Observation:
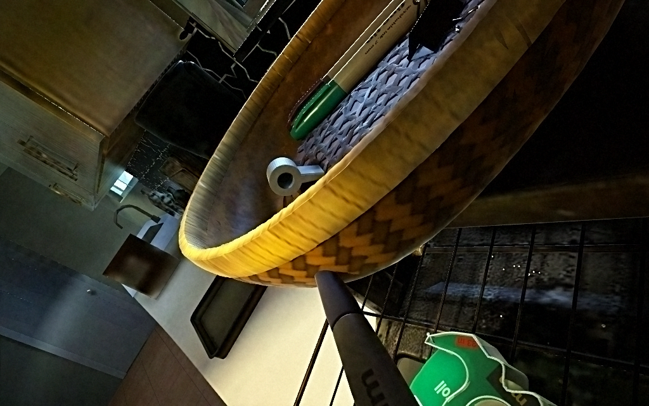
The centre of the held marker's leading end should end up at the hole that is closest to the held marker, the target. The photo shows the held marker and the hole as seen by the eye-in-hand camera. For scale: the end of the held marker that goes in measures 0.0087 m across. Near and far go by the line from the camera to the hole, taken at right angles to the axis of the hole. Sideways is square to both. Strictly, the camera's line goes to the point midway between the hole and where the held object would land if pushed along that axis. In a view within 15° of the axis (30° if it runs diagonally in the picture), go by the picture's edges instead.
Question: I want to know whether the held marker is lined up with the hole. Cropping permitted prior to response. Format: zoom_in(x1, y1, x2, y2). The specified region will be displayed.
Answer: zoom_in(200, 120, 420, 340)
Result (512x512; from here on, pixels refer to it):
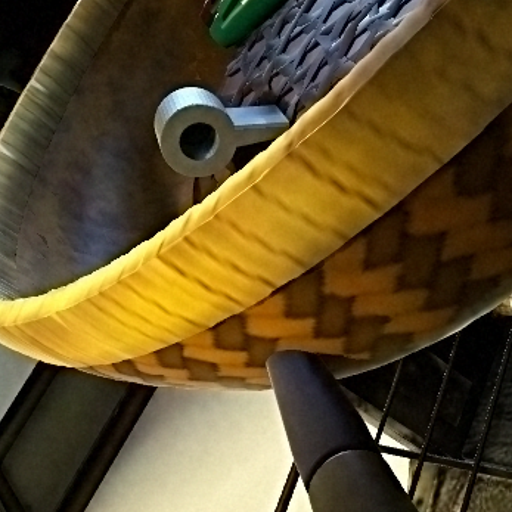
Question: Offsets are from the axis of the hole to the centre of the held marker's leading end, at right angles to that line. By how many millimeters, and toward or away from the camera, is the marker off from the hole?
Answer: 4 mm toward the camera.
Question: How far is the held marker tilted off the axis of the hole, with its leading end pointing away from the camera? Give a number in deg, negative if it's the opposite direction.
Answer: -2
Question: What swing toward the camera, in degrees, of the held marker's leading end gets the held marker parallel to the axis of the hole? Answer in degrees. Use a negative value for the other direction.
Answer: -2
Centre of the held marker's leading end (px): (290, 356)
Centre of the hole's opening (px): (199, 141)
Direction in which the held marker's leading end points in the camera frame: [-0.26, -0.39, 0.88]
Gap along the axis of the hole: 106 mm
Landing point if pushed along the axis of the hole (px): (191, 128)
